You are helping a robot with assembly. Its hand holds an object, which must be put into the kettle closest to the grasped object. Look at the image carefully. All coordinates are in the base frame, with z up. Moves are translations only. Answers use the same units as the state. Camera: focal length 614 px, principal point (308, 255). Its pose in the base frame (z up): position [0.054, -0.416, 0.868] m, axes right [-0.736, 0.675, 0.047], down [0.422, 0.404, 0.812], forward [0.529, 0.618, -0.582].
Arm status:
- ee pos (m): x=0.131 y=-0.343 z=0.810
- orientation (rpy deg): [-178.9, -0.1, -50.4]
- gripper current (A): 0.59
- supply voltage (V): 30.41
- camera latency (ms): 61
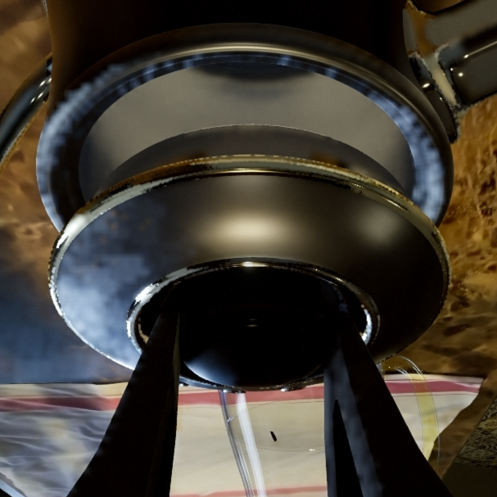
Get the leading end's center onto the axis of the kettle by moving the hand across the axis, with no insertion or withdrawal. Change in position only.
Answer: x=0.001 y=-0.001 z=0.000
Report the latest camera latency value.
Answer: 61 ms
